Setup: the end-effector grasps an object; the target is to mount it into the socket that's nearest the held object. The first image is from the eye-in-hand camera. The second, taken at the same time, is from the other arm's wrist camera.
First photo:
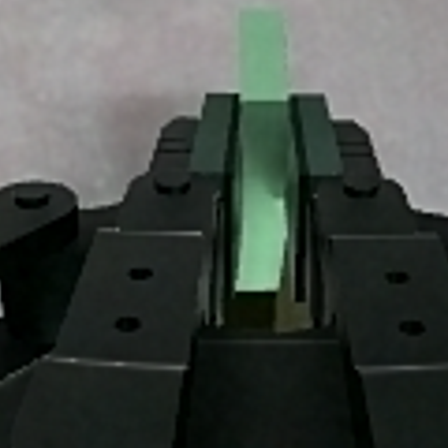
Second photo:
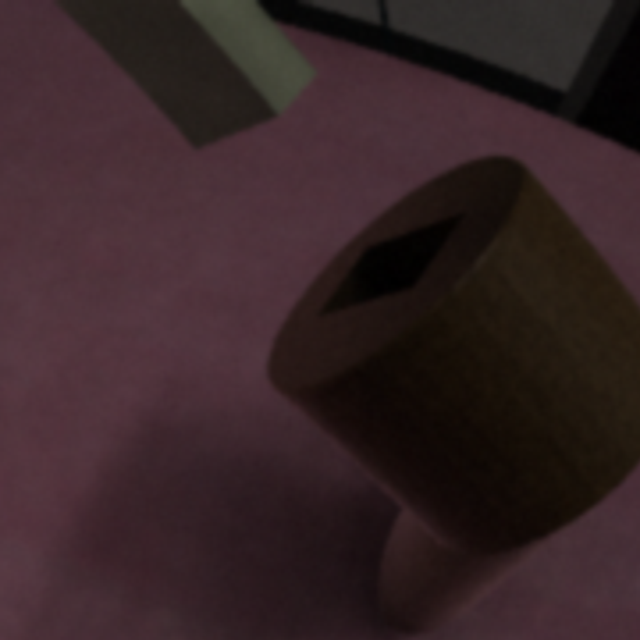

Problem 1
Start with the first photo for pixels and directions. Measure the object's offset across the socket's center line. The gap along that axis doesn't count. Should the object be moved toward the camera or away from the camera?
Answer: away from the camera

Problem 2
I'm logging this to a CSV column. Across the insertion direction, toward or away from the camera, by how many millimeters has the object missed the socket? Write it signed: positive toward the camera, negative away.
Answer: 2.6

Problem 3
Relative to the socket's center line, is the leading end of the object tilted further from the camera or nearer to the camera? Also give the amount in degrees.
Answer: Further, 8°

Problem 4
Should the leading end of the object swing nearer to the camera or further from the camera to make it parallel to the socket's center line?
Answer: Nearer

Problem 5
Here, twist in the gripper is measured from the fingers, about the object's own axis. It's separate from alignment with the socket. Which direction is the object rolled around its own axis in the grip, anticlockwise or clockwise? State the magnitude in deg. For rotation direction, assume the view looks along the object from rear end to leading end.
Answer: Anticlockwise, 2°
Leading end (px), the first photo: (255, 253)
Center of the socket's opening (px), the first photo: (248, 305)
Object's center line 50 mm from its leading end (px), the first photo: (259, 139)
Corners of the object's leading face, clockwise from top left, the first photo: (233, 218), (274, 217), (278, 289), (235, 290)
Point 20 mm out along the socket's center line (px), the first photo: (248, 265)
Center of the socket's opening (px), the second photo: (388, 265)
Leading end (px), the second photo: (254, 111)
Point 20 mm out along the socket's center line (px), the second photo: (288, 170)
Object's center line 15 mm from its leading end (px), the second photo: (178, 33)
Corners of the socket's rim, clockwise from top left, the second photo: (366, 247), (467, 211), (413, 287), (315, 317)
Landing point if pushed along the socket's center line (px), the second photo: (404, 254)
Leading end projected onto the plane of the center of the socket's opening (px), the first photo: (255, 314)

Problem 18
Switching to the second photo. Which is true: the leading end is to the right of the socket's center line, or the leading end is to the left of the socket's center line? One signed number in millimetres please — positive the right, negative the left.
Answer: 2.9

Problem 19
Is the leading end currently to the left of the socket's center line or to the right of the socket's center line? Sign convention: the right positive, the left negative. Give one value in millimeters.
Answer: 2.9

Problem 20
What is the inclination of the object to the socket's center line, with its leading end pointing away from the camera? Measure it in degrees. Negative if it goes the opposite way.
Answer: 7
